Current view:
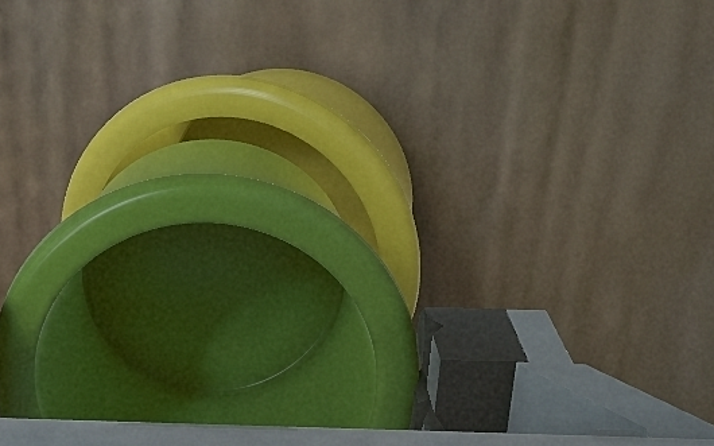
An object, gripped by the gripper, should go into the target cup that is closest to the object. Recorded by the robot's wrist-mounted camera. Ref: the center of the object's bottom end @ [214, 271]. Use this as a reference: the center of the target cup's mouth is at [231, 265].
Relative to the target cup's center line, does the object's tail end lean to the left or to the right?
right

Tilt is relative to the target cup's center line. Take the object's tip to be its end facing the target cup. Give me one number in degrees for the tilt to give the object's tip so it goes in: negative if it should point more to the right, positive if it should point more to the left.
-15°

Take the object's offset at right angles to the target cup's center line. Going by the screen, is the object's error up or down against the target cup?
The error is up on the screen.

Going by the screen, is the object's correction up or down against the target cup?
The correction is down on the screen.

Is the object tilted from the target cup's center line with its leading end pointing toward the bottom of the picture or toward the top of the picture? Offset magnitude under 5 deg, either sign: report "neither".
neither

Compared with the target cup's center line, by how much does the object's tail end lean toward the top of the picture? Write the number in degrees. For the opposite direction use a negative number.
-1

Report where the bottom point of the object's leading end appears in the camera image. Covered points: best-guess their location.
[216, 394]

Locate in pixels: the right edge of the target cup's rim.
[381, 278]

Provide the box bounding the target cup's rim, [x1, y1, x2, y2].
[90, 116, 380, 400]

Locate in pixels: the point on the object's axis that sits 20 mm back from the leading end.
[209, 329]

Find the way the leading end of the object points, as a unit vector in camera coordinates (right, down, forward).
[-0.01, -0.42, 0.91]

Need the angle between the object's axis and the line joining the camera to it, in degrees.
22

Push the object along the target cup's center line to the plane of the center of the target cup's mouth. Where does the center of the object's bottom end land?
[229, 253]
